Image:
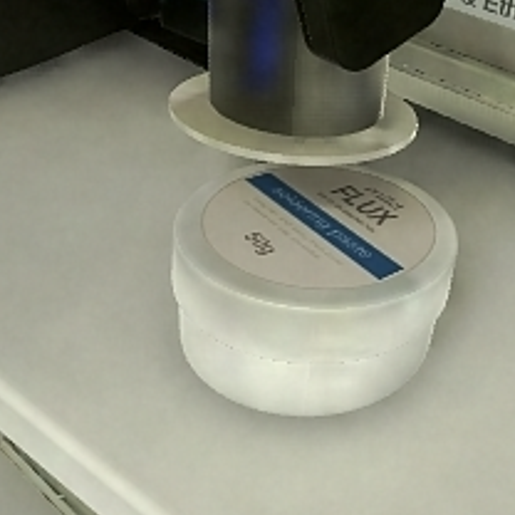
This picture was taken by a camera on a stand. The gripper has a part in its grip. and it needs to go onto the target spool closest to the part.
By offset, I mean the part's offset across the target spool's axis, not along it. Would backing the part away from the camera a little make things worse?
No
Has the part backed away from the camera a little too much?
No
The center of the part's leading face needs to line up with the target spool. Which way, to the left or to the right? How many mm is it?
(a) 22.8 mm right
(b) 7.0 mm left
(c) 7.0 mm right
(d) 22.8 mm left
c
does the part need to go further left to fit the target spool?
no
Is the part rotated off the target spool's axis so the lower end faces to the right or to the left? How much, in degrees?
0.4 degrees right
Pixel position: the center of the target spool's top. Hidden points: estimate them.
(324, 218)
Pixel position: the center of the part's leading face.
(298, 112)
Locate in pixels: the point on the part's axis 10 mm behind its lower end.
(302, 61)
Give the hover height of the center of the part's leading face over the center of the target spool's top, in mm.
27.8
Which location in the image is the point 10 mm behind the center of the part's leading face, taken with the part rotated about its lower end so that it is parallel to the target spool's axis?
(302, 61)
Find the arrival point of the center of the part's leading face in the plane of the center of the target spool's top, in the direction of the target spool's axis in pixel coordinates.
(288, 235)
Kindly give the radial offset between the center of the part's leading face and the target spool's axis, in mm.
10.0
